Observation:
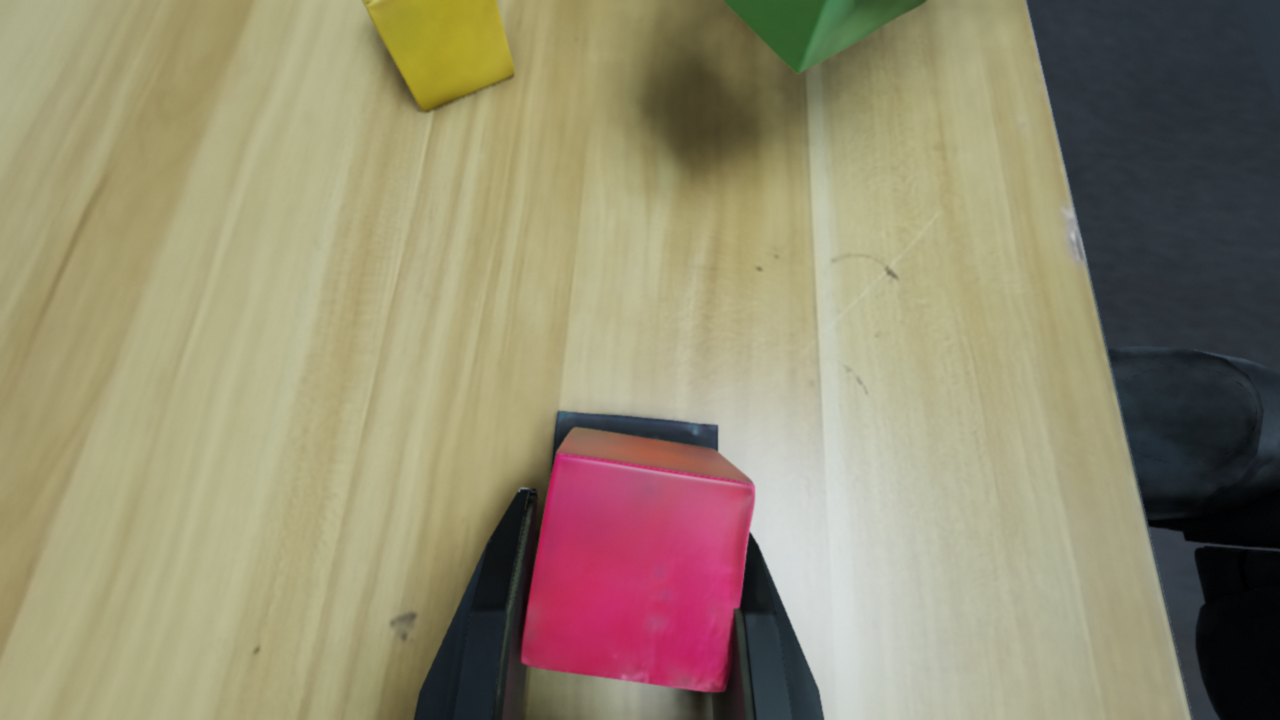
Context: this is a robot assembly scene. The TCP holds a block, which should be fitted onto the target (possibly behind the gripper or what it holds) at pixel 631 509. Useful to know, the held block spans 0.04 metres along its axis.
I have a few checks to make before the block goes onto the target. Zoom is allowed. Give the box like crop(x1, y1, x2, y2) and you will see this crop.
crop(400, 290, 830, 720)
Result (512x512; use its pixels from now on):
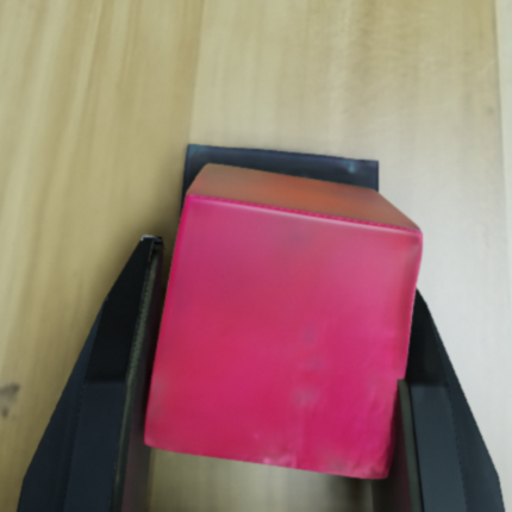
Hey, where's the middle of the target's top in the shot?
(276, 261)
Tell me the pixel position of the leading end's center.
(277, 262)
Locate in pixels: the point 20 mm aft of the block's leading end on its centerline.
(282, 292)
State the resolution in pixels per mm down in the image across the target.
4.4
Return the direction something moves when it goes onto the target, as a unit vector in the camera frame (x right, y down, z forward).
[-0.02, 0.28, 0.96]
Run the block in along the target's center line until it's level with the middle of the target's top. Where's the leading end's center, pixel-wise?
(277, 261)
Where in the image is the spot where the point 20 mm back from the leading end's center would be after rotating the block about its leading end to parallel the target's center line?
(278, 265)
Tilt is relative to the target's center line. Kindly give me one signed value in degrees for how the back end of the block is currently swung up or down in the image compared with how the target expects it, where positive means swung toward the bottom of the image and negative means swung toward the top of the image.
+14.1°
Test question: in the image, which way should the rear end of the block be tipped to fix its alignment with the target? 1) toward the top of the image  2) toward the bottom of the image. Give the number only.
1
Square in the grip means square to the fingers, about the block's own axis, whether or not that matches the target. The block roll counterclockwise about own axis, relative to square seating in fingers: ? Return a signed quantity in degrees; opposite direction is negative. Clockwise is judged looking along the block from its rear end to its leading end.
-6.0
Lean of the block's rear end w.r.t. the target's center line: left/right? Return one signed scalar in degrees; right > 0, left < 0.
2.4
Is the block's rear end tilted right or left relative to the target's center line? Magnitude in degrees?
2.4° right
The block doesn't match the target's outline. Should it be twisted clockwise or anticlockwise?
anticlockwise
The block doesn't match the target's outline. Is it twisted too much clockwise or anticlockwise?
clockwise
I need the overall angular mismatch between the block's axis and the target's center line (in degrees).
14.3
